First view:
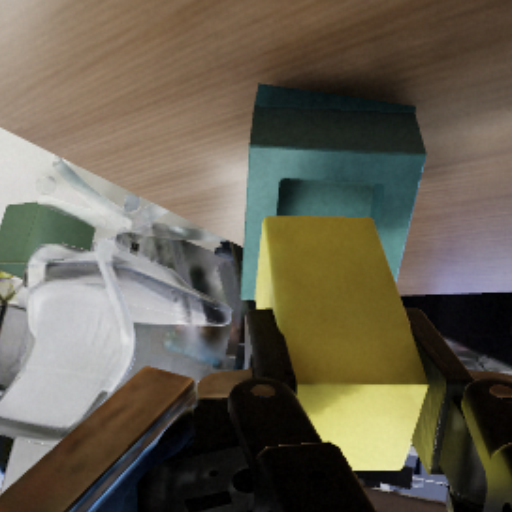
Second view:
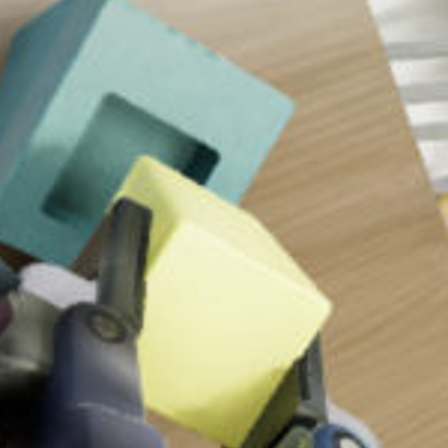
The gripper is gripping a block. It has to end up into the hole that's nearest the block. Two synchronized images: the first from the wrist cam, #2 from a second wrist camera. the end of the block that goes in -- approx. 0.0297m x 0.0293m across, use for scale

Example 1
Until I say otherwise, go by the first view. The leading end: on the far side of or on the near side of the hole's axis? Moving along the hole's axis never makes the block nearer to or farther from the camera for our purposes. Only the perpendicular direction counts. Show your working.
The first view: leading end at (311, 259), hole at (326, 224)
The second view: leading end at (165, 248), hole at (131, 182)
Let g be the gap along the axis, d the offset away from the first view's camera, and s the offset to the right in the first view
s ≈ -4.6 mm
In the first view it looks 9.4 mm out along the axis: 0.56 g + 0.83 d + 0.02 s = 9.4
In the second view it looks 15.0 mm out along the axis: 0.33 g - 0.52 d - 0.79 s = 15.0
Solving: g = 25.4 mm, d = -5.7 mm
=> near side
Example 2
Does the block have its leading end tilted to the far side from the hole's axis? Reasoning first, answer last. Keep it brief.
Leading end at (311, 259)
50 mm back along its center line: (342, 398)
If it were straight, that would be at (313, 394)
The difference has a component of 5.4 px to the far side
At about 3.03 px/mm, that's 5.4 / 3.03 = 1.8 mm
Its back end leans asin(1.8 / 50) = 2° that way, so its leading end points to the near side
=> no
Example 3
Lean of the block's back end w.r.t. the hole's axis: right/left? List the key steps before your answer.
Leading end at (311, 259)
50 mm back along its center line: (342, 398)
If it were straight, that would be at (313, 394)
The difference has a component of 28.8 px right
At about 4.6 px/mm, that's 28.8 / 4.6 = 6.3 mm
Its back end leans asin(6.3 / 50) = 7° that way, so its leading end points left
=> right
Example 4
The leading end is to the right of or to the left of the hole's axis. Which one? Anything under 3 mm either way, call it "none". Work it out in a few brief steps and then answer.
Leading end at (311, 259), hole at (326, 224)
Gap along the axis ≈ 25.2 mm
Pushed straight in, it lands at (310, 209)
Its miss has a component of 15.1 px left
Scale that way ≈ 3.32 px/mm
Offset = 15.1 / 3.32 = 4.5 mm
=> left
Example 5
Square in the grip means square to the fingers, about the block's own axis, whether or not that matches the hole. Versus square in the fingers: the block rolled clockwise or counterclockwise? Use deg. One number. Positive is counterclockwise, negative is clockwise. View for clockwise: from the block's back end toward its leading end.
-1
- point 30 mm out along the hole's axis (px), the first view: (328, 285)
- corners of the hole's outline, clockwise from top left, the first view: (279, 177), (385, 183), (368, 267), (272, 260)
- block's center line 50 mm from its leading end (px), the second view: (201, 323)
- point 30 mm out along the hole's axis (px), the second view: (161, 223)
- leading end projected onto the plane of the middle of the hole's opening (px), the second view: (140, 212)
